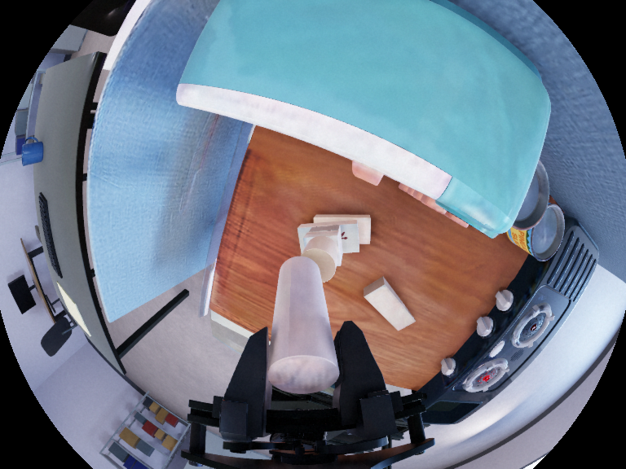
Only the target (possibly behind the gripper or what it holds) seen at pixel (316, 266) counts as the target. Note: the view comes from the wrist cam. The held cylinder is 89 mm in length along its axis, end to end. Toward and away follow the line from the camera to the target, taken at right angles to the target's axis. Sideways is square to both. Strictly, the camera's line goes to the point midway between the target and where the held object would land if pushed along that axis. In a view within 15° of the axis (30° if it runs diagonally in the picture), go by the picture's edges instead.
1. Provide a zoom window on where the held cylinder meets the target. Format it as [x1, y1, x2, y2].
[150, 230, 360, 440]
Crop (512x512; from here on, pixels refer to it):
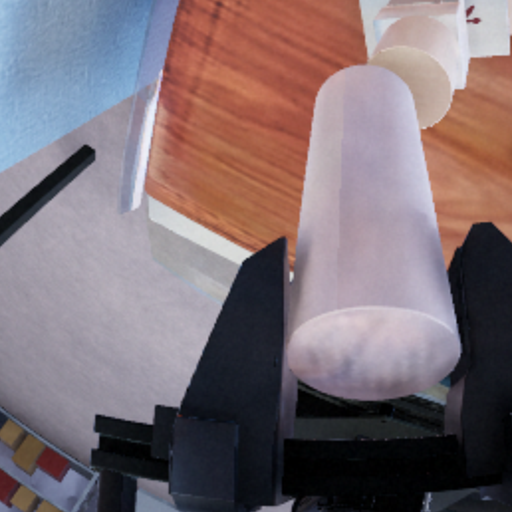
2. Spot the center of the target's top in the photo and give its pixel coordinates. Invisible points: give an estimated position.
(405, 90)
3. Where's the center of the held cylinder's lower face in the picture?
(364, 108)
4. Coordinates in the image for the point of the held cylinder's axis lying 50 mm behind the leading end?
(367, 217)
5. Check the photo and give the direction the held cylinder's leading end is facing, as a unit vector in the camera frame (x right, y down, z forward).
[-0.07, -0.33, 0.94]
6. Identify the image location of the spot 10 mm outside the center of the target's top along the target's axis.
(399, 105)
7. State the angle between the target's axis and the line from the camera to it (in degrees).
28.7°
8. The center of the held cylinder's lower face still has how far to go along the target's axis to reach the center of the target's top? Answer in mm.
9.0 mm
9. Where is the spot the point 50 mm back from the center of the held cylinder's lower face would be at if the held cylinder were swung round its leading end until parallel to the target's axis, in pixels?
(312, 212)
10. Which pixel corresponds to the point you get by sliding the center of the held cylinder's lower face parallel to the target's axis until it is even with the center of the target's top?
(371, 95)
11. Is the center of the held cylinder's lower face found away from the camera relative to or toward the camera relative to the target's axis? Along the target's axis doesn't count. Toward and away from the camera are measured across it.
away
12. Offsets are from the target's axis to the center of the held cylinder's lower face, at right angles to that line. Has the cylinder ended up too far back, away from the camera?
Yes
